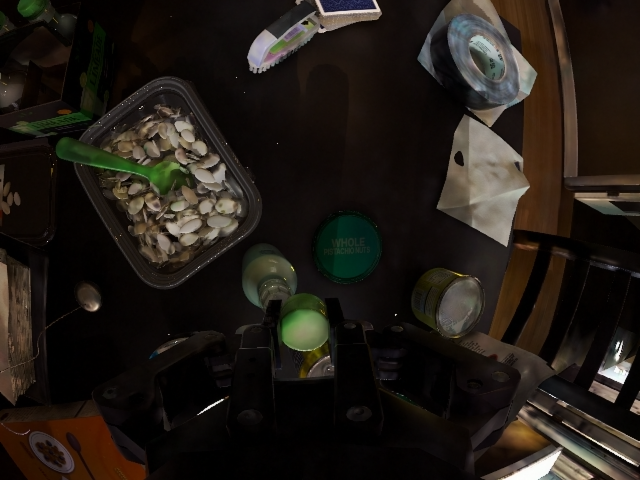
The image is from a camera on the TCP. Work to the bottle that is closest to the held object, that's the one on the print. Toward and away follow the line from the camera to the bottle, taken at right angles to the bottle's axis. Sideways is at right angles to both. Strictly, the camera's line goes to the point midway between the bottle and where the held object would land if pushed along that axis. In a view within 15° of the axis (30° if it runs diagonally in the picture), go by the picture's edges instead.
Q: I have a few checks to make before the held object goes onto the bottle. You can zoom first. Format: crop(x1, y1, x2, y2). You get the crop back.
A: crop(230, 240, 340, 350)
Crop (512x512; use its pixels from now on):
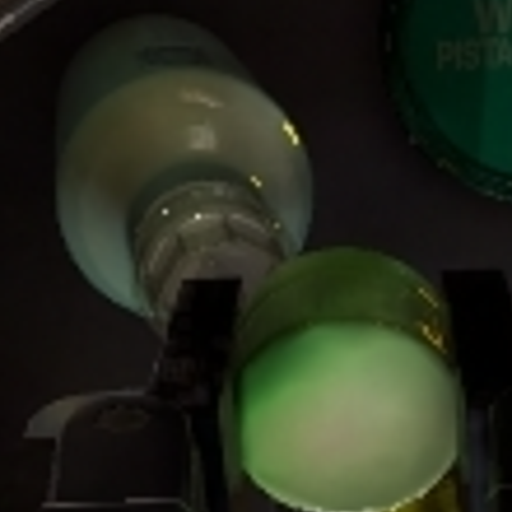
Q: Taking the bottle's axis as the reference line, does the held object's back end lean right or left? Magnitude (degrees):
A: Left, 12 deg
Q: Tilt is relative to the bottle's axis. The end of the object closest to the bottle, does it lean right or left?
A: It leans right.
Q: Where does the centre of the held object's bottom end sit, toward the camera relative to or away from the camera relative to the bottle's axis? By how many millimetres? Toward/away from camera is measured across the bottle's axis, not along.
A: Toward, 3 mm
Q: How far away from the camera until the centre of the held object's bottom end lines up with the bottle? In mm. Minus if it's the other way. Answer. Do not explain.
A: 3
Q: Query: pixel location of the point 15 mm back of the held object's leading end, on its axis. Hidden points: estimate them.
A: (346, 410)
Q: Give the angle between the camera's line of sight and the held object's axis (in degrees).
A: 26 deg
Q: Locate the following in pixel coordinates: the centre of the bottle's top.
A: (229, 310)
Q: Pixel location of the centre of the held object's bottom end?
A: (343, 347)
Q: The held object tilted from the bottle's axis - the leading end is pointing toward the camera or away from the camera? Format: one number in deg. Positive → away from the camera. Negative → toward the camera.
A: -2
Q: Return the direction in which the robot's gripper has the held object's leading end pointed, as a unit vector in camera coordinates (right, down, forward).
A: [-0.07, -0.21, 0.97]
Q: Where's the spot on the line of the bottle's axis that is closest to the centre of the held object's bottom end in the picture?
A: (267, 407)
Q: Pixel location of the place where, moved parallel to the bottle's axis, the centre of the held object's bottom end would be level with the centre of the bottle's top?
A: (292, 260)
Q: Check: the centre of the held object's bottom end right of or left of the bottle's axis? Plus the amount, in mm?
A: Right, 11 mm
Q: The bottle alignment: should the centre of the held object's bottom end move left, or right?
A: Left
